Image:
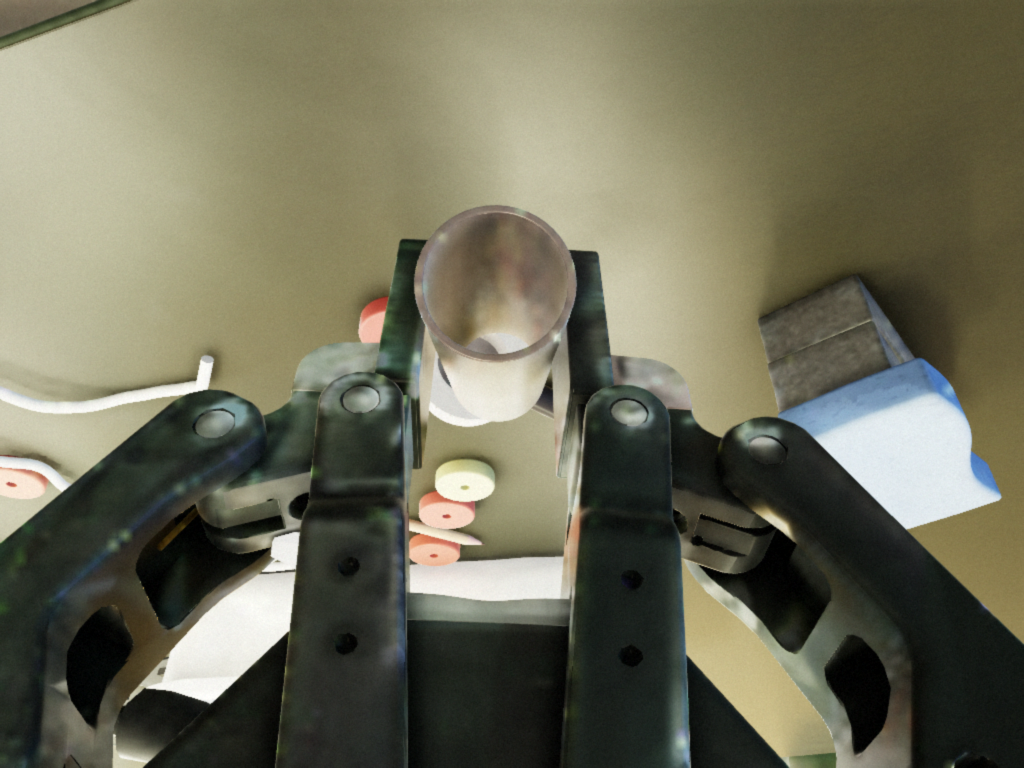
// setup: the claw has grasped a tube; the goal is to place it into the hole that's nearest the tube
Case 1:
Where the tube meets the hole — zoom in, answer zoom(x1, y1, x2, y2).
zoom(380, 230, 640, 490)
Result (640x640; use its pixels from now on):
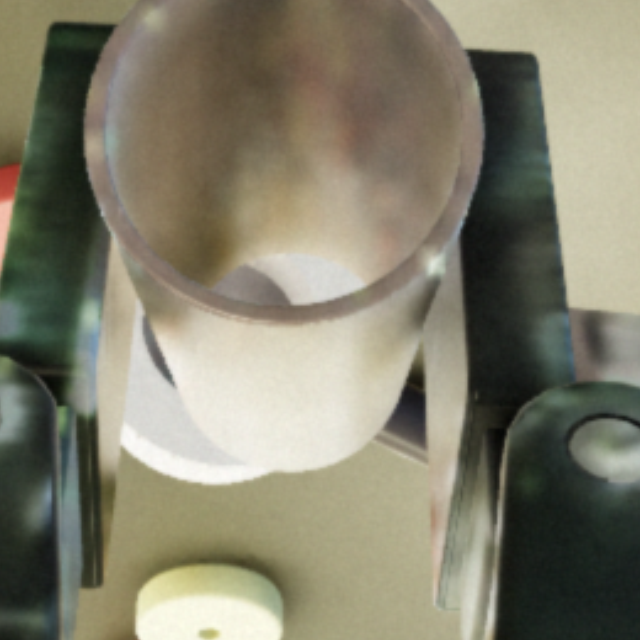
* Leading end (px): [290, 355]
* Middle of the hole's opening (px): [229, 319]
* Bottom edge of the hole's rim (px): [229, 406]
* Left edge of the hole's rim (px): [141, 318]
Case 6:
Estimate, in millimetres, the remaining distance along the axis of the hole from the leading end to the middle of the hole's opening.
Hard to tell when looking along the axis: about 93 to 126 mm. A side view would help.
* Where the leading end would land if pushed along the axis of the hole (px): [232, 433]
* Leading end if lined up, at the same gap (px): [285, 187]
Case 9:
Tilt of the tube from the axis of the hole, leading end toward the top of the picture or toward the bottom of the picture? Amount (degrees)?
Down, 2 degrees
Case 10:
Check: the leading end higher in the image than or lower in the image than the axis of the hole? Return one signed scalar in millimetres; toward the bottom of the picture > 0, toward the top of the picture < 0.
17.9
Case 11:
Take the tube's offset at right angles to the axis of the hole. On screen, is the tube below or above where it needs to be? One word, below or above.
below
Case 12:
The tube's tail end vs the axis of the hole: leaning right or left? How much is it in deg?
Left, 5 degrees
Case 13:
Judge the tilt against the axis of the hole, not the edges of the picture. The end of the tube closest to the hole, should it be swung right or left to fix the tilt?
It should be swung left.
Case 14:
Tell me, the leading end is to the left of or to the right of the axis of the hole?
Right
